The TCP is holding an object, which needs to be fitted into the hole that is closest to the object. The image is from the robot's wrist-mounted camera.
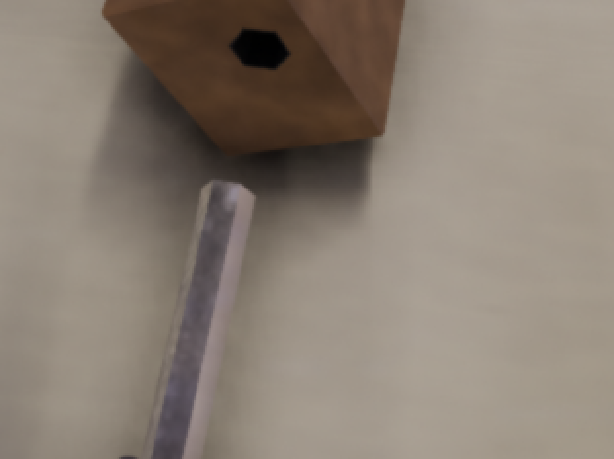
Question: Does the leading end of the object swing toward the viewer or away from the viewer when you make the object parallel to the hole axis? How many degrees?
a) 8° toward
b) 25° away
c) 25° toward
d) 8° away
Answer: d

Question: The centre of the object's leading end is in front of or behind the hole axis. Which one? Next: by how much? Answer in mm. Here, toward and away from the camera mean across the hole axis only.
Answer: behind, 0.5 mm

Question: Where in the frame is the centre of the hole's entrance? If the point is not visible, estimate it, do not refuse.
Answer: (259, 49)

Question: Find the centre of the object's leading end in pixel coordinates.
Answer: (229, 192)

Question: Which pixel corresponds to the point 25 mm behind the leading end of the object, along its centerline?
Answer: (175, 438)

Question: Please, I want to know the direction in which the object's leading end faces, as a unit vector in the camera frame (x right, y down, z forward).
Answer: [0.21, -0.89, 0.40]

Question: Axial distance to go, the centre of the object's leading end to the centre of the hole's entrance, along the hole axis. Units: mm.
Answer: 18.1 mm

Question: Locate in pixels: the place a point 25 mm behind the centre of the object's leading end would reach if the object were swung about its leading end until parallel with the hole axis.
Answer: (173, 428)

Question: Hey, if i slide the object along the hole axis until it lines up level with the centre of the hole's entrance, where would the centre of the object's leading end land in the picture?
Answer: (261, 53)

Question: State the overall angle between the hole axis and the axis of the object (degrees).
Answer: 8°
